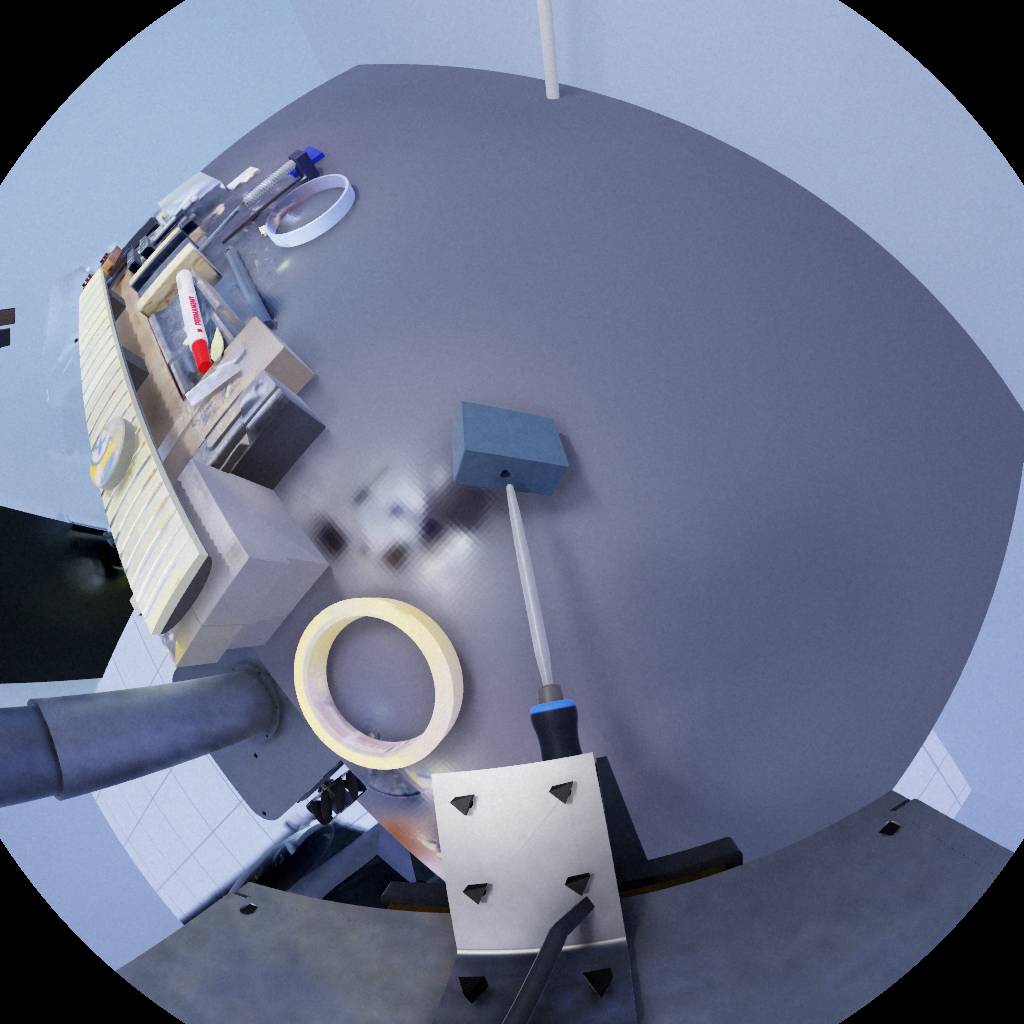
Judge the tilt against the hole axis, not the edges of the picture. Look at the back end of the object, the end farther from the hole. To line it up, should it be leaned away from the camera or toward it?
Toward it
